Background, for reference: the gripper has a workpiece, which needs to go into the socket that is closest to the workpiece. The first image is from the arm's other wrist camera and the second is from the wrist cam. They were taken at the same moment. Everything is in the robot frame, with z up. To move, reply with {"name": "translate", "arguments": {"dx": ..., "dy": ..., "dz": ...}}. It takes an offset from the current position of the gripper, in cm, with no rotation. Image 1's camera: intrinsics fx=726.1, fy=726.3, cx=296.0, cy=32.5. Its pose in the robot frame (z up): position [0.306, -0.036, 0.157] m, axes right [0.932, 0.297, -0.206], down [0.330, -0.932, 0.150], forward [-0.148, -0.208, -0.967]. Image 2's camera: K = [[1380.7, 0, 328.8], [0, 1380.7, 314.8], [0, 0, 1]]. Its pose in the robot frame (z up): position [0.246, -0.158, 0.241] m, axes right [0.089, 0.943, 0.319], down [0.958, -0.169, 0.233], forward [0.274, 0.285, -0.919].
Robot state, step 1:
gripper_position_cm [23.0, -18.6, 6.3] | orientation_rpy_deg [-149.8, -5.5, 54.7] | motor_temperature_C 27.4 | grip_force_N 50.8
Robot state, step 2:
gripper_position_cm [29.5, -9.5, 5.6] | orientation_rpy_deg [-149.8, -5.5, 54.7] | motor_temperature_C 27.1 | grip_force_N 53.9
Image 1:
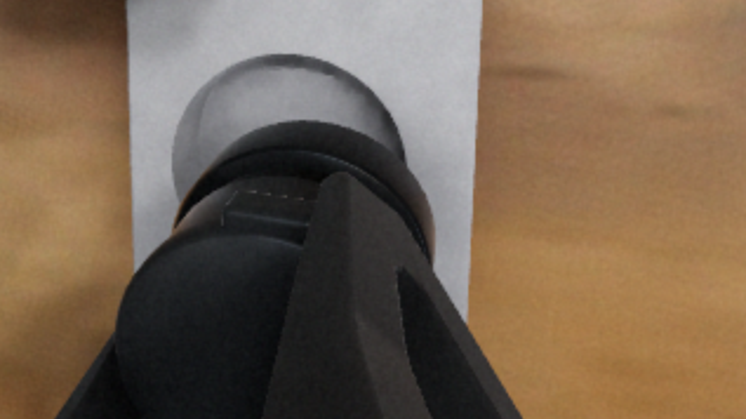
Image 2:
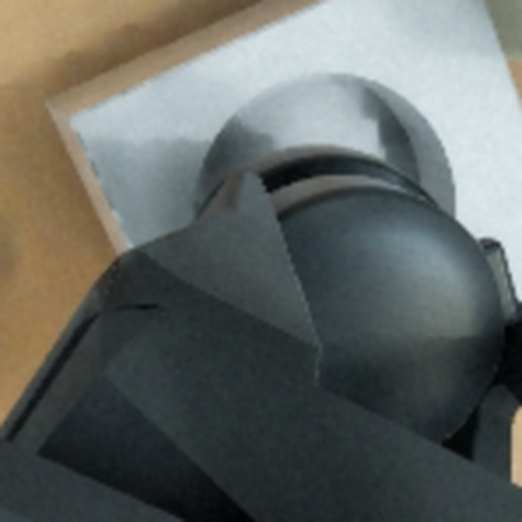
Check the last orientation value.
[-149.8, -5.5, 54.7]

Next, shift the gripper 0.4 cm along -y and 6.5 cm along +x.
{"name": "translate", "arguments": {"dx": 6.5, "dy": -0.4, "dz": 0.0}}

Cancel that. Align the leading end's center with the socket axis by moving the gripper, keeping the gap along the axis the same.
{"name": "translate", "arguments": {"dx": -0.9, "dy": 0.6, "dz": 0.0}}
